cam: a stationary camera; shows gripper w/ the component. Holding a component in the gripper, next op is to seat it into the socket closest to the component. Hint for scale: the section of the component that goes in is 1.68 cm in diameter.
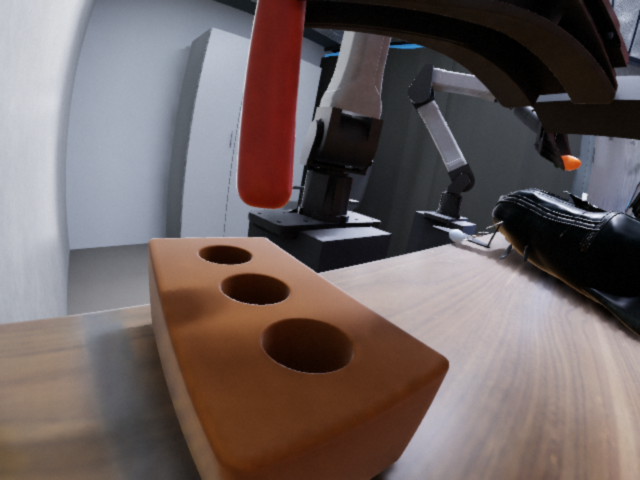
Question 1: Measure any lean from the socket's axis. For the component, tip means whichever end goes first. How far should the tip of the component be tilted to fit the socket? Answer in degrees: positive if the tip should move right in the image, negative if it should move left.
-4°
